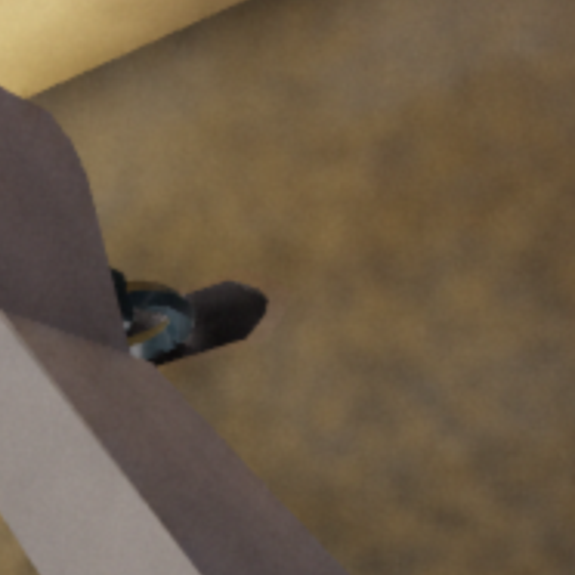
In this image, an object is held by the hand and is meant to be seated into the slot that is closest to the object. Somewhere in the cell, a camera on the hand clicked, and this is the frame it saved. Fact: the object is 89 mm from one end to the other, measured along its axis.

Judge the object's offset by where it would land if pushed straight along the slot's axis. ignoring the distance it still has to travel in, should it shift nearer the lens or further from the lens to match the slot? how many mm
further from the lens, 3 mm
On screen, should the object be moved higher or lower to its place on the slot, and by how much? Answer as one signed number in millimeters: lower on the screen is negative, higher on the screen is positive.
+4 mm
